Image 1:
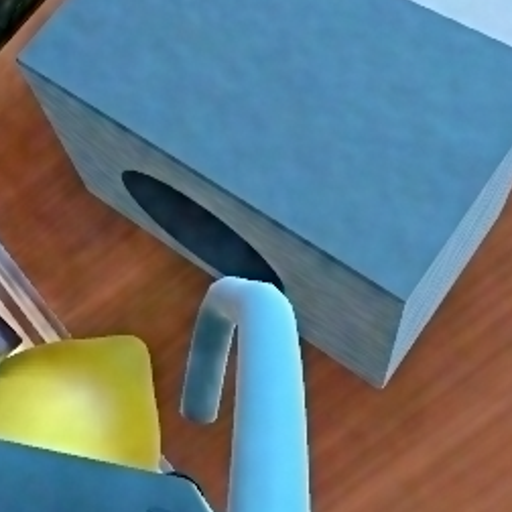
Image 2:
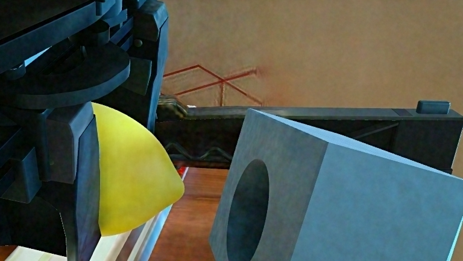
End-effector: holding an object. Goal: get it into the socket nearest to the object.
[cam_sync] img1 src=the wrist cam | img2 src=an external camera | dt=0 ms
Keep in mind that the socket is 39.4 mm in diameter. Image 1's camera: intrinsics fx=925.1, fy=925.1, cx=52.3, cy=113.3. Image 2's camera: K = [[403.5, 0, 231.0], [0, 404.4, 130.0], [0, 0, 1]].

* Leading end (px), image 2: (184, 191)
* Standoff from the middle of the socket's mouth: 24.1 mm
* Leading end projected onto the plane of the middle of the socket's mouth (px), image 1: (216, 239)
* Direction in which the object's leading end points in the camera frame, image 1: [0.64, -0.74, 0.22]
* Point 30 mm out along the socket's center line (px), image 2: (162, 194)
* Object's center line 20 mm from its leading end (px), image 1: (73, 427)
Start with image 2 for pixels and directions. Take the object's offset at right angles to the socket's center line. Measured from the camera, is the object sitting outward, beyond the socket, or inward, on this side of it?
Inward
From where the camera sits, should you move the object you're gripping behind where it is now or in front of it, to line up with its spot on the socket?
Behind
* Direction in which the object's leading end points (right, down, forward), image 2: [0.94, 0.26, 0.24]
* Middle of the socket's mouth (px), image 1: (200, 234)
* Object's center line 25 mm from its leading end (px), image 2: (107, 173)
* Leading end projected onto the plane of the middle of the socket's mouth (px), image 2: (252, 207)
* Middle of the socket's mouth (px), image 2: (245, 212)
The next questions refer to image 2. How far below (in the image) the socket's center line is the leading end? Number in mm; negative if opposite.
-2.4
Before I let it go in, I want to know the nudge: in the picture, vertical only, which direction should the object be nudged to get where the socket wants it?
Down
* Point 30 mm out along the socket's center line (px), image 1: (107, 356)
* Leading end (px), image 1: (140, 340)
